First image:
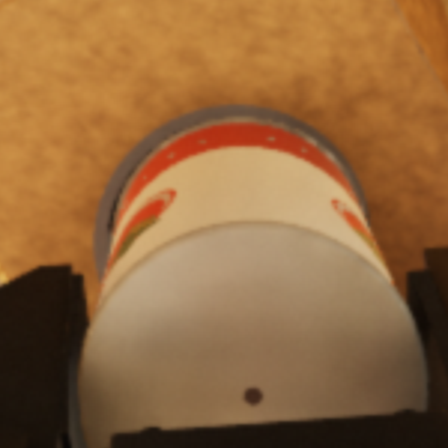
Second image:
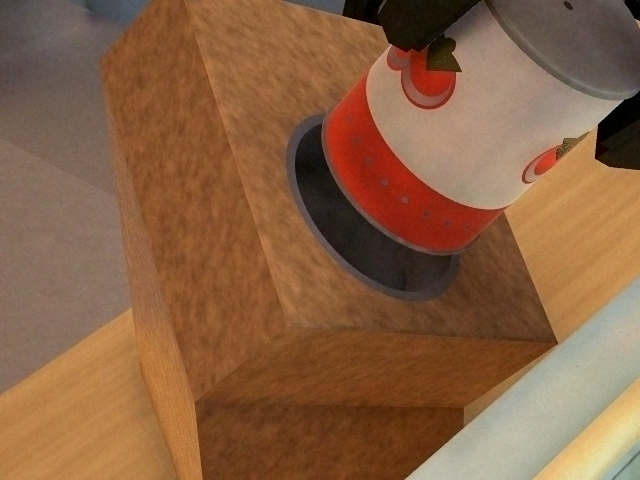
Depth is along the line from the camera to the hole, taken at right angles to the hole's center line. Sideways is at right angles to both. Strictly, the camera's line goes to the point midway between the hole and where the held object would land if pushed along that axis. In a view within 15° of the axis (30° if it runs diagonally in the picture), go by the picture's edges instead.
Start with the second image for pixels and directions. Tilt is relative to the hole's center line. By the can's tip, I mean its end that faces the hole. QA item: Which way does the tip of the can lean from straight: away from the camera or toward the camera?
The tip leans 2° away from the camera.
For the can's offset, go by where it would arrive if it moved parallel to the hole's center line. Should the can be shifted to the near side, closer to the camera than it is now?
Yes
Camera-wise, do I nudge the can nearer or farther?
nearer
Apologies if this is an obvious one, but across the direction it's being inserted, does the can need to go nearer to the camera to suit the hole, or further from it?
nearer
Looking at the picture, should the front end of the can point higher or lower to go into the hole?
higher
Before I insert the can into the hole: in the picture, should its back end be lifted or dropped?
Dropped
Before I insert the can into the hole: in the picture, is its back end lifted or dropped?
Lifted
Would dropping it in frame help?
Yes
